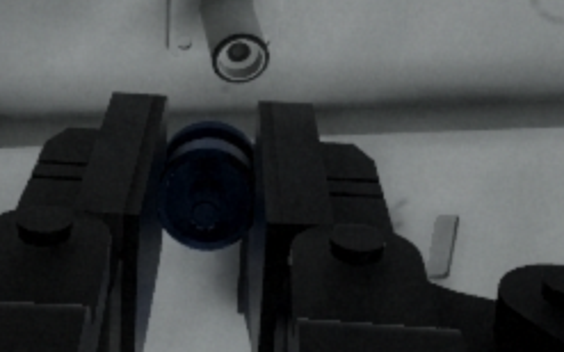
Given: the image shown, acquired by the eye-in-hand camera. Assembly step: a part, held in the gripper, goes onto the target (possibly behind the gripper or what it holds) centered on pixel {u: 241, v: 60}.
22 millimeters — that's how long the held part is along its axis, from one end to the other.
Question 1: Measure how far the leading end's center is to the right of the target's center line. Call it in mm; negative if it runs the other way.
-7.8

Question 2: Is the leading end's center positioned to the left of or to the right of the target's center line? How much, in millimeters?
Left, 7.8 mm

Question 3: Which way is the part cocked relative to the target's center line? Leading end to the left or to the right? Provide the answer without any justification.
Right

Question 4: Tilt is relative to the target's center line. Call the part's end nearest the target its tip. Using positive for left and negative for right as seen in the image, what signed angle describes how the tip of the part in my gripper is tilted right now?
-3°

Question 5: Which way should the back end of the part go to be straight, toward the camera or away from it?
Away from the camera, by 25°.

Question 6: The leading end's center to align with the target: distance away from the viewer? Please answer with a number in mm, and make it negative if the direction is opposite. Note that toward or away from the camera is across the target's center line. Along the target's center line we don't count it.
-1.9
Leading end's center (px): (210, 171)
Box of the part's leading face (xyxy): [157, 120, 262, 223]
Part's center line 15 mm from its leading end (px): (206, 201)
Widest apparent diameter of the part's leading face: 105 px
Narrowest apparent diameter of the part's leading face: 102 px
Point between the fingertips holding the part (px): (206, 193)
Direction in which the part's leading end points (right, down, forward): [0.03, -0.10, 0.99]
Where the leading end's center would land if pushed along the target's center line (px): (191, 84)
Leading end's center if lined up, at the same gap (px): (265, 146)
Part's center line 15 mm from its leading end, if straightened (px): (226, 247)
